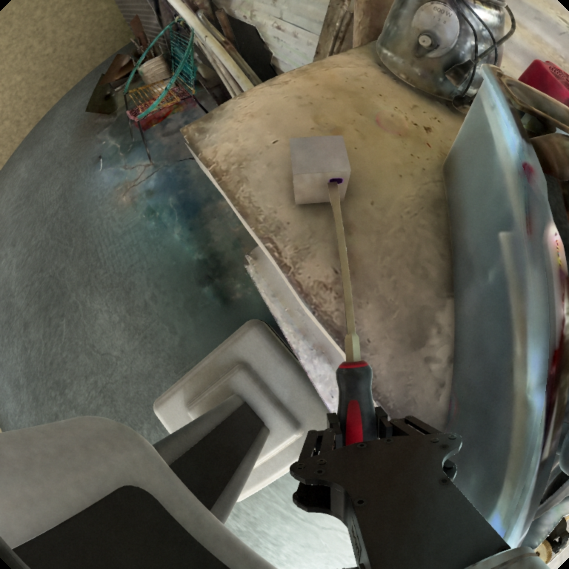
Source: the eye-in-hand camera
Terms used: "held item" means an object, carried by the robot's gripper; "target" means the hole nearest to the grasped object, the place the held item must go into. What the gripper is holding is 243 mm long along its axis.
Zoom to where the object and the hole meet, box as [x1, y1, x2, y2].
[290, 140, 390, 240]
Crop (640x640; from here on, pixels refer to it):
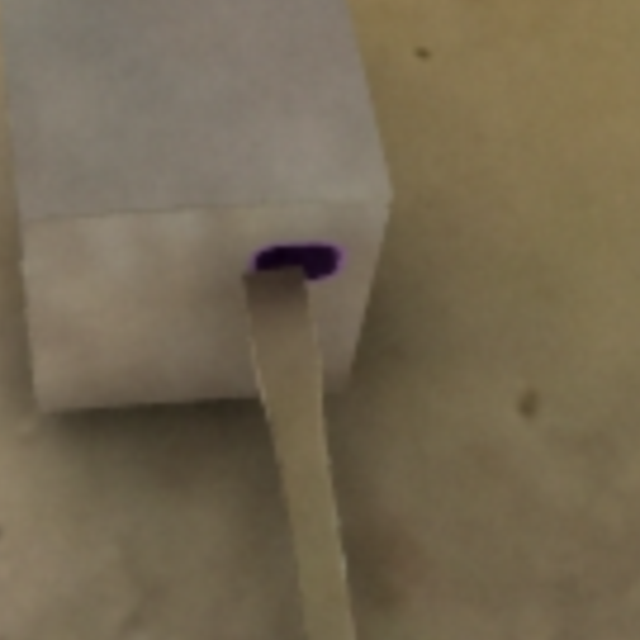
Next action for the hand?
Move the object 3.3 mm to the right. Then guide it straight in.
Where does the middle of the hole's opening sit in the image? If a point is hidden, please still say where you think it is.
[297, 263]
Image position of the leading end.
[272, 271]
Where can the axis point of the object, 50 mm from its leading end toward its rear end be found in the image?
[328, 634]
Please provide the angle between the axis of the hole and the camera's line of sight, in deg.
57 degrees
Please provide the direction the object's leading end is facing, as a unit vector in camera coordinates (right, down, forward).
[-0.07, -0.98, 0.20]
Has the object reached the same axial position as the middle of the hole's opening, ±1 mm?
Yes
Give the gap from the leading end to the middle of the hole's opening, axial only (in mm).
0.6 mm
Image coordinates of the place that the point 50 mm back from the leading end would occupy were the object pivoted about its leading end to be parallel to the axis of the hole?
[329, 632]
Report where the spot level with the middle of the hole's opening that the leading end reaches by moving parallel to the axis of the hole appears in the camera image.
[271, 267]
